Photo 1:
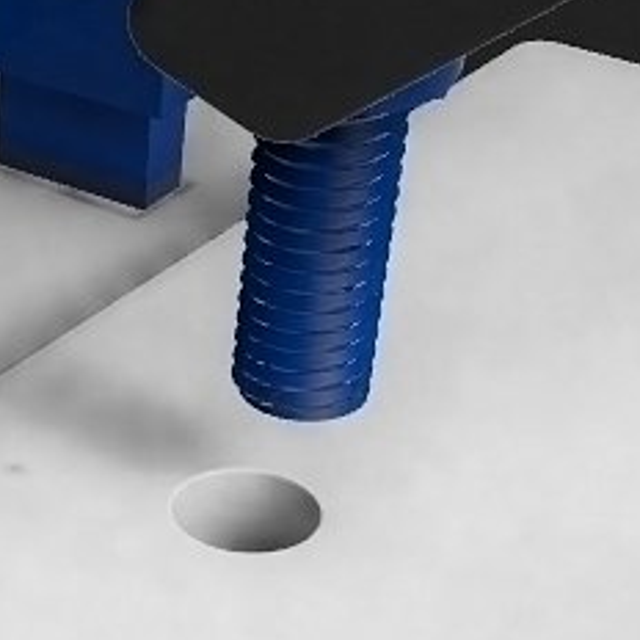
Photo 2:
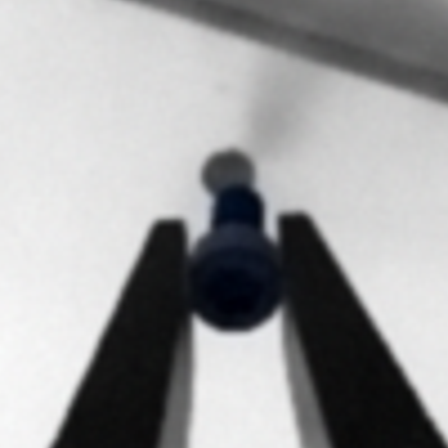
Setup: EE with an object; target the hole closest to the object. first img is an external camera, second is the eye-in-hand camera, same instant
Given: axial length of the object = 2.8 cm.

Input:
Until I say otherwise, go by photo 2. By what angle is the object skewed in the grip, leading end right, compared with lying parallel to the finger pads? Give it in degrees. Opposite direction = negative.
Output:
2.8
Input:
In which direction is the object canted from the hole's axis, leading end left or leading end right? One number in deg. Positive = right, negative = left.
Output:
1.2
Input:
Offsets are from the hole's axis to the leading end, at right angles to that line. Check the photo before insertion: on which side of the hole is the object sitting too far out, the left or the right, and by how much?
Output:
The right, 1.6 mm
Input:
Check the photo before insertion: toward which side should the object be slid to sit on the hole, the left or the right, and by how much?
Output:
The left, 1.6 mm
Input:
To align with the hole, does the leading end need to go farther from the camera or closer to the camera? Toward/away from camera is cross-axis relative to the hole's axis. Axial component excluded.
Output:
Closer
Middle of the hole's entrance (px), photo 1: (245, 508)
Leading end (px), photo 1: (299, 385)
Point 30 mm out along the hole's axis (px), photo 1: (301, 49)
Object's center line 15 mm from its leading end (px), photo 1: (327, 156)
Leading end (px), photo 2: (238, 206)
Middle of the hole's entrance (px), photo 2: (229, 175)
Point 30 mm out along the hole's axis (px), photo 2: (227, 255)
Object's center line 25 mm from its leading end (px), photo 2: (234, 279)
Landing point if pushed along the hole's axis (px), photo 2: (238, 186)
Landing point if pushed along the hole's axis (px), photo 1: (283, 502)
